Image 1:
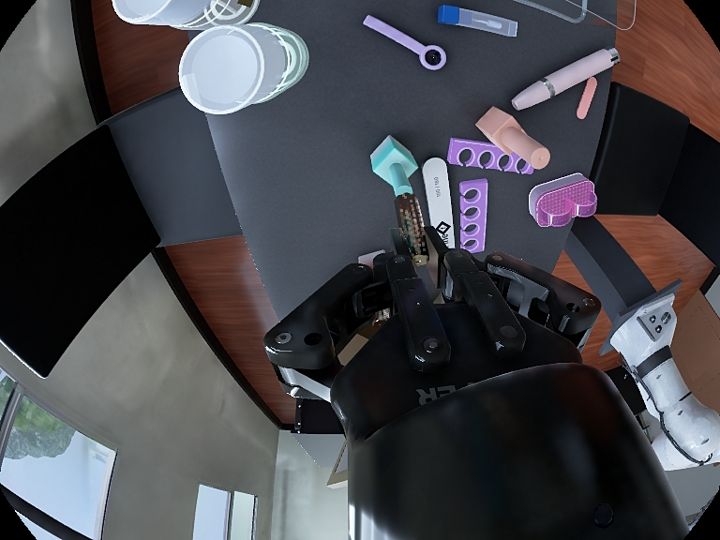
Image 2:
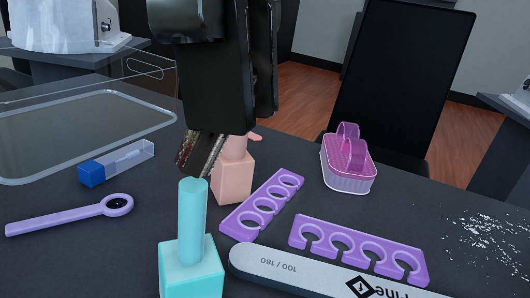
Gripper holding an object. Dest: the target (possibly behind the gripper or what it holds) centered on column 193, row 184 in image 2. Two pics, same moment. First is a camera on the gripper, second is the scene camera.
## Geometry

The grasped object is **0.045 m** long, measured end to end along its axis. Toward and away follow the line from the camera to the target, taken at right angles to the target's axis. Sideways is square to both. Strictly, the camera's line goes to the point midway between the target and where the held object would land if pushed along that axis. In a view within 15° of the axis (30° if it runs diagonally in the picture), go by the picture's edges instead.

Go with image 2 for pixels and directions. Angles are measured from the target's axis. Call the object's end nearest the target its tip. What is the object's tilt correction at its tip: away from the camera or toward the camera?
The tip needs 10.2° toward the camera.
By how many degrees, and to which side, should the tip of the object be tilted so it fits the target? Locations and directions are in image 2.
16.3° to the right
